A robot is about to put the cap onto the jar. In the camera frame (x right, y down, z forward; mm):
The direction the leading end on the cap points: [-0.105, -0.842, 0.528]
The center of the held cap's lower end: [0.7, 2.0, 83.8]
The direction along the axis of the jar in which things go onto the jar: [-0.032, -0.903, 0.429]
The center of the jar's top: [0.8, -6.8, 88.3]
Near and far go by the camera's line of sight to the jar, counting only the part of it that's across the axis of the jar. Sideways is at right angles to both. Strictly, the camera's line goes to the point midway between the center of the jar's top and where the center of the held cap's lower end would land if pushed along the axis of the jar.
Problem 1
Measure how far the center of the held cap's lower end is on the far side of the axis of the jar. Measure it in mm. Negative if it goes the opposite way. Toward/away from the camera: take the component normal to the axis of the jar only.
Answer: -0.3

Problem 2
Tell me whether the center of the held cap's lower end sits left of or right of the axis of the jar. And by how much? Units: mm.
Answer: 0.3 mm left

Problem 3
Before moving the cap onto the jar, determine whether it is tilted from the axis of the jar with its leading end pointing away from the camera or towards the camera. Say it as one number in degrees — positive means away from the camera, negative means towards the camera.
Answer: 6.6

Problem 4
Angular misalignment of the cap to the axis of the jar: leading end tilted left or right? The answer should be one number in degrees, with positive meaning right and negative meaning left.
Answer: -4.4
